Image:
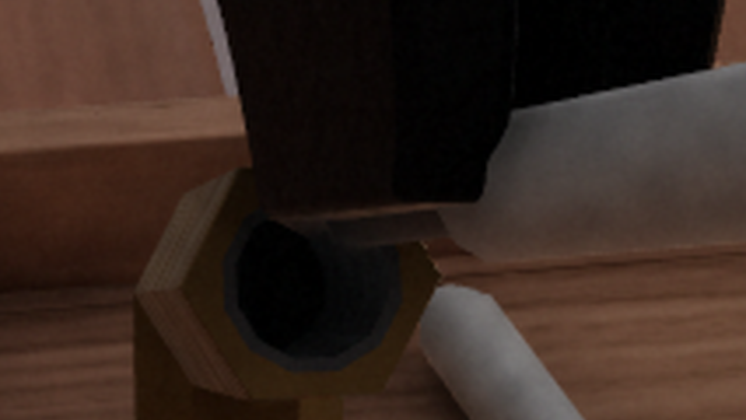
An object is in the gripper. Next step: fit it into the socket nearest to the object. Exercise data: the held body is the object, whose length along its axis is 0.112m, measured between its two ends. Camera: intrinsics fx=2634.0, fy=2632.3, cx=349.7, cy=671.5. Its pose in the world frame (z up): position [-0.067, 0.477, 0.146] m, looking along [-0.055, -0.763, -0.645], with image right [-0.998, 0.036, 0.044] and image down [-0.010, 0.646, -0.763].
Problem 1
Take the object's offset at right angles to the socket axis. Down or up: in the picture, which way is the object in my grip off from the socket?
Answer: up
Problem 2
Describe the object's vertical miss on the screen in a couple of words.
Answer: Too far up
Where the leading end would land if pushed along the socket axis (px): (350, 212)
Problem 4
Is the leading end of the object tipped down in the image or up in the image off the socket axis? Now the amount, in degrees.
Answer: 1° down
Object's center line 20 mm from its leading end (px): (484, 192)
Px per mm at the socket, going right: 15.2
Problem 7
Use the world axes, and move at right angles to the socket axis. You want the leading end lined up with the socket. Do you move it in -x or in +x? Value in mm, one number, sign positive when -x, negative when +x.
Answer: -2
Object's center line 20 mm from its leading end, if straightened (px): (411, 196)
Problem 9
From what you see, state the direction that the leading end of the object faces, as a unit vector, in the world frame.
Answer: [0.31, -0.79, -0.53]
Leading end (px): (357, 210)
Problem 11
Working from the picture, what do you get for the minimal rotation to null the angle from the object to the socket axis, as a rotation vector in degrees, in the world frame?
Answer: [-1, 7, -11]
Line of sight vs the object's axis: 22°
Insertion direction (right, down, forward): [-0.15, -0.13, 0.98]
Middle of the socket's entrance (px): (312, 281)
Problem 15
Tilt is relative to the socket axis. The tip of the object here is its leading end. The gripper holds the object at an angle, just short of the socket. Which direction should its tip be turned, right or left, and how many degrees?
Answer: Right, 12 degrees
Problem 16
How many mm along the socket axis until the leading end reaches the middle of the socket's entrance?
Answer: Unclear from nearly end-on: probably 0 to 16 mm. A side view would help.
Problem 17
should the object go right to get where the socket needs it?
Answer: no
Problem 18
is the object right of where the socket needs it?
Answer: yes
